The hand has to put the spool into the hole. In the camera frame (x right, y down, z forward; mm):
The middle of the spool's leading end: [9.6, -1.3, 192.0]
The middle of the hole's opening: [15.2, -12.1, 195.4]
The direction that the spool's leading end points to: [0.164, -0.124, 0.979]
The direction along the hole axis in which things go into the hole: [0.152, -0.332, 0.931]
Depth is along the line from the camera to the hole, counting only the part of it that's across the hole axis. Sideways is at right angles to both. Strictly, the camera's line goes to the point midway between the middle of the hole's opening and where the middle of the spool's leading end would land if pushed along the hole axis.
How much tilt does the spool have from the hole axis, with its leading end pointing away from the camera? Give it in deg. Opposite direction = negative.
12

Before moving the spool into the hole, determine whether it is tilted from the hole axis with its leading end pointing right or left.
Right

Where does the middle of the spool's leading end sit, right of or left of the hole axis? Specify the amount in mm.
2.0 mm left

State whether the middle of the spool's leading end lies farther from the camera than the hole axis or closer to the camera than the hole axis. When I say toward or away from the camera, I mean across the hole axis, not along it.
Farther
